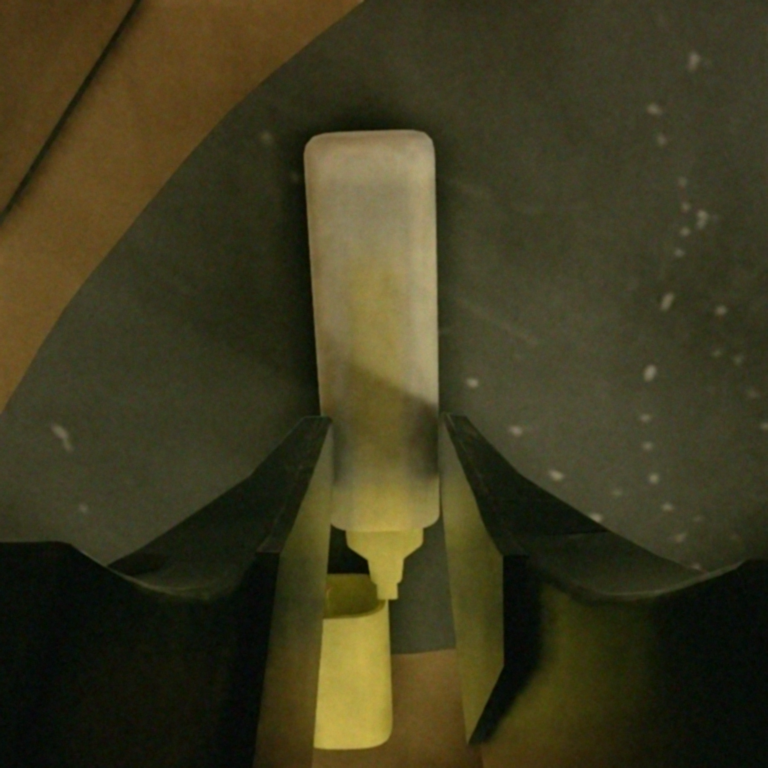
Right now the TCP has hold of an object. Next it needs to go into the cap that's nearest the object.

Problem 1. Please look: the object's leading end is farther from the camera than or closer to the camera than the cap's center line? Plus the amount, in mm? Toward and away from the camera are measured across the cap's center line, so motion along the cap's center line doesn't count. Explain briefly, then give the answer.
Leading end at (387, 597), cap at (336, 595)
Gap along the axis ≈ 1.3 mm
Pushed straight in, it lands at (387, 602)
Its miss has a component of 11.0 px closer to the camera
Scale that way ≈ 2.91 px/mm
Offset = 11.0 / 2.91 = 3.8 mm
So: 3.8 mm closer
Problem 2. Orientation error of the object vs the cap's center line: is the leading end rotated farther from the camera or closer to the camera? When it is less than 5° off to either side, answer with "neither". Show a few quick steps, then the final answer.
Leading end at (387, 597)
50 mm back along its center line: (379, 395)
If it were straight, that would be at (377, 397)
The difference has a component of 1.9 px farther from the camera
At about 2.12 px/mm, that's 1.9 / 2.12 = 0.9 mm
Its rear end leans asin(0.9 / 50) = 1° that way, so its leading end points closer to the camera
So: neither
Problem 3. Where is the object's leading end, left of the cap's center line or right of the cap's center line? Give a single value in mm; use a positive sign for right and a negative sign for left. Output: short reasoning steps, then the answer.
Leading end at (387, 597), cap at (336, 595)
Gap along the axis ≈ 1.3 mm
Pushed straight in, it lands at (387, 602)
Its miss has a component of 50.9 px right
Scale that way ≈ 4.38 px/mm
Offset = 50.9 / 4.38 = 11.6 mm
So: +11.6
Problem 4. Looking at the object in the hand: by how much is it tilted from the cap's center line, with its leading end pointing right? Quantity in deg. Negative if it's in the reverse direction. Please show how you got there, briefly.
Leading end at (387, 597)
50 mm back along its center line: (379, 395)
If it were straight, that would be at (377, 397)
The difference has a component of 2.1 px right
At about 5.01 px/mm, that's 2.1 / 5.01 = 0.4 mm
Its rear end leans asin(0.4 / 50) = 0° that way
So: 0
